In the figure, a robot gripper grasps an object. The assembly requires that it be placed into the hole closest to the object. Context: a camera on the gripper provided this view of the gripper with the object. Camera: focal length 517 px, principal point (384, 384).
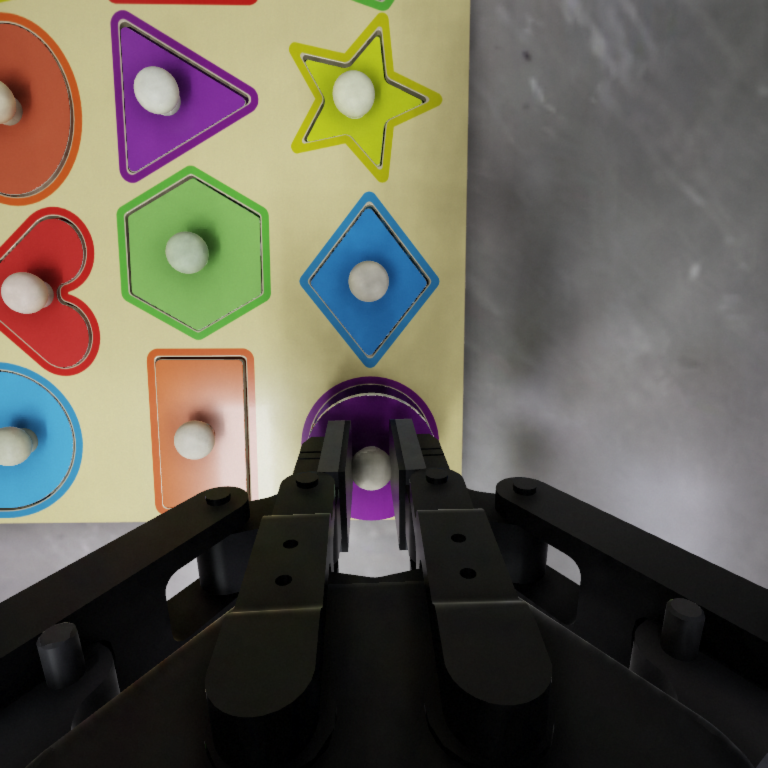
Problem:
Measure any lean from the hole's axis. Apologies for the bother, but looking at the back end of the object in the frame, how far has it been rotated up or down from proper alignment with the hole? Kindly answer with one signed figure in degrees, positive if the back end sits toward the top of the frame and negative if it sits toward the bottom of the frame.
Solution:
-5°
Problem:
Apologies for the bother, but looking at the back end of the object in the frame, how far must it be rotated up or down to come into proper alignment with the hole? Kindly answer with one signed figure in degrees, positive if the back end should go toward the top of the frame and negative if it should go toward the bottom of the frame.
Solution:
+5°
